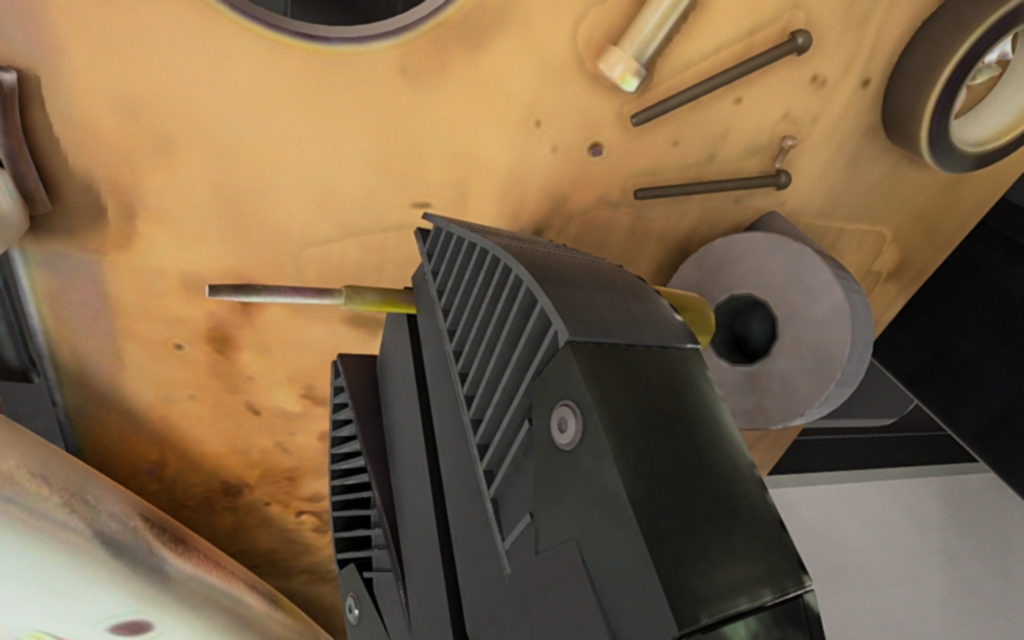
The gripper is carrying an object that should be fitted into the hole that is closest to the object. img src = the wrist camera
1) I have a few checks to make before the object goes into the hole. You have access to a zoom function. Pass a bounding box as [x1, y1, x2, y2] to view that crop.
[640, 270, 810, 440]
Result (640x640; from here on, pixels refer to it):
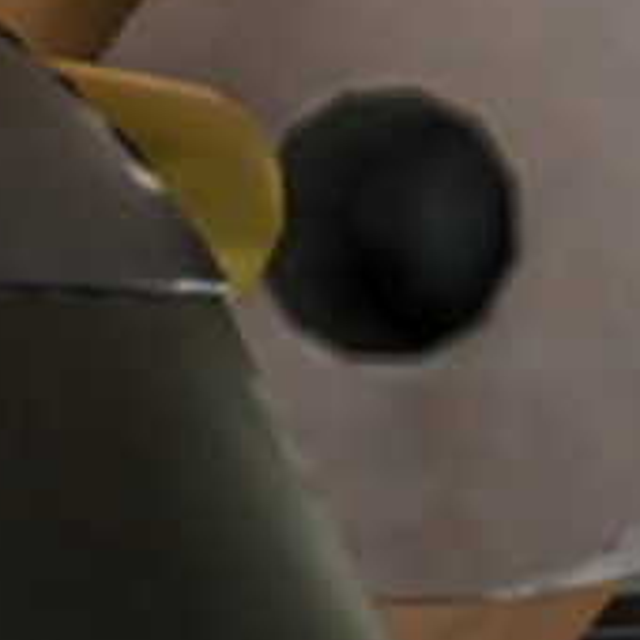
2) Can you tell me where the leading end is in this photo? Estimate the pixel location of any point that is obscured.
(191, 203)
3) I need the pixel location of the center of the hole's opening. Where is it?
(380, 225)
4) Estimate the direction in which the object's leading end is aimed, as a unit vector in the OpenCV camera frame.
[0.79, 0.05, 0.61]
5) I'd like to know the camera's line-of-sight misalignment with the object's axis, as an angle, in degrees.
36.0 degrees
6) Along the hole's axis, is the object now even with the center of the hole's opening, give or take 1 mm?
No
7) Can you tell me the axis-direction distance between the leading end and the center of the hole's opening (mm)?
22.7 mm
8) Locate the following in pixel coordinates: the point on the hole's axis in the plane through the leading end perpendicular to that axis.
(245, 209)
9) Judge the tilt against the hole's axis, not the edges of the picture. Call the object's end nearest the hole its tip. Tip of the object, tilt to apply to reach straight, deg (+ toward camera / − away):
-6.7°
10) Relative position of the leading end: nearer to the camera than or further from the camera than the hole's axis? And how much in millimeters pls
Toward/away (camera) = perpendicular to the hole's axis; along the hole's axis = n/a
Further, 4.4 mm
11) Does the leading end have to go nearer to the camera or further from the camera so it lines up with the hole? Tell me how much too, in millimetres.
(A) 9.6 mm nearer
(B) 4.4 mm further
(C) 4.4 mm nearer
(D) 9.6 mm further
C
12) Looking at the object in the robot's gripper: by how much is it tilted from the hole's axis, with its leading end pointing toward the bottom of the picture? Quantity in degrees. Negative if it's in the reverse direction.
-1.4
